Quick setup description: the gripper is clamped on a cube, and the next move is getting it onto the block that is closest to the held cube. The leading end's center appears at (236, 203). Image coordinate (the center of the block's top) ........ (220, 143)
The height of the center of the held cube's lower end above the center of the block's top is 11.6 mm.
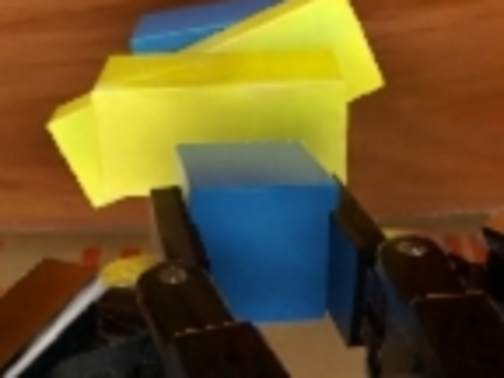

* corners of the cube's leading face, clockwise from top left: (174, 142), (301, 138), (292, 260), (171, 265)
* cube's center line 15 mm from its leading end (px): (249, 230)
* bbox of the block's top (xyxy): [90, 82, 349, 198]
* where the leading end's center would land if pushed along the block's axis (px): (237, 181)
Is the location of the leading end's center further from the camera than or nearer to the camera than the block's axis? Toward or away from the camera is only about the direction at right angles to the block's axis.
further
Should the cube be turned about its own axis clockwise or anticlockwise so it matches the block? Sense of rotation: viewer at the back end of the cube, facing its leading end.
anticlockwise
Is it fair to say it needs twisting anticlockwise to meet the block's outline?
Yes
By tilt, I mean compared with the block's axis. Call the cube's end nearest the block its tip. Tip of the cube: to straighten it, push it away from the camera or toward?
Toward
